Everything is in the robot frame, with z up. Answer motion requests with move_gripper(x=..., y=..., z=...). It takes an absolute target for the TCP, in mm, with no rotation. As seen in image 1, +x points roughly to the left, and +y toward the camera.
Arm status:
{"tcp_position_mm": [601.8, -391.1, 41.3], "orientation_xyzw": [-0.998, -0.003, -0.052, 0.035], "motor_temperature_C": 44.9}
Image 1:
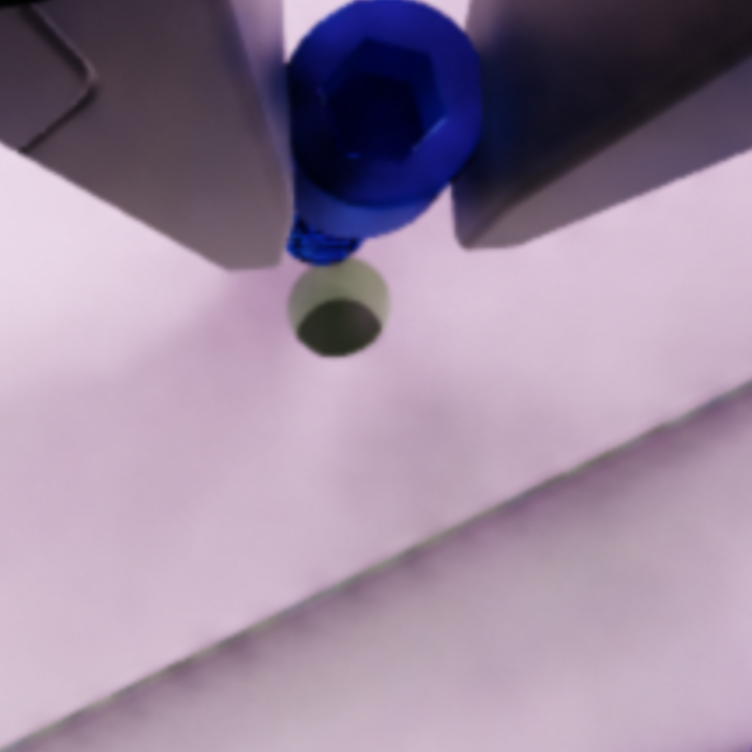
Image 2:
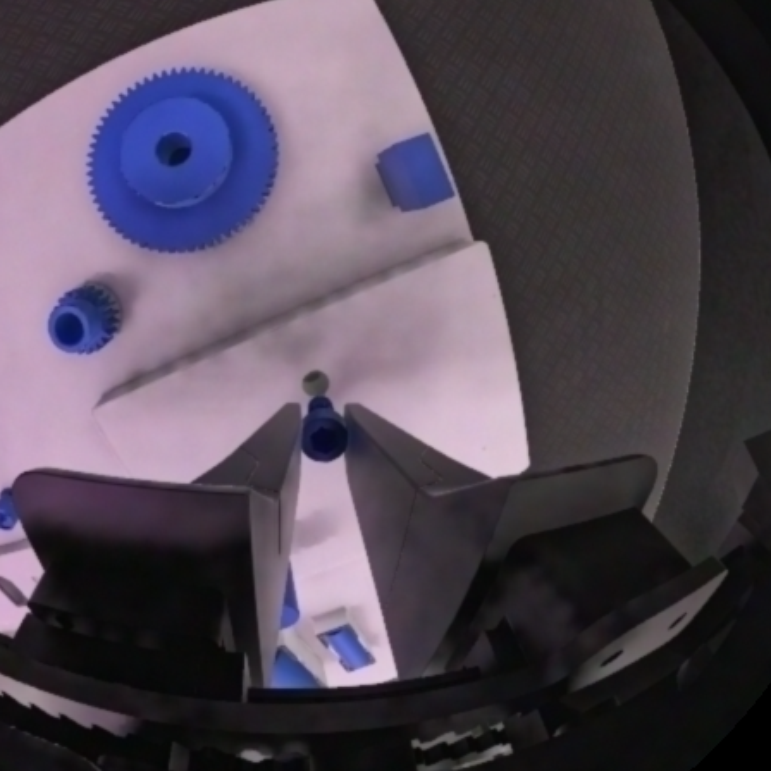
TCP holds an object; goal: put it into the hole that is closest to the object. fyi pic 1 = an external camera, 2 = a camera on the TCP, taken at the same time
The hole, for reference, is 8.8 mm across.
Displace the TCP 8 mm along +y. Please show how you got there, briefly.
Now at [601.8, -391.1, 41.3]
Move by [0.0, 8.0, 0.0]
x: 601.8 + 0.0 = 601.8
y: -391.1 + 8.0 = -383.1
z: 41.3 + 0.0 = 41.3
Answer: move_gripper(x=601.8, y=-383.1, z=41.3)
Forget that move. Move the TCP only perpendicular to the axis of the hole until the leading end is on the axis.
move_gripper(x=600.7, y=-384.3, z=41.3)
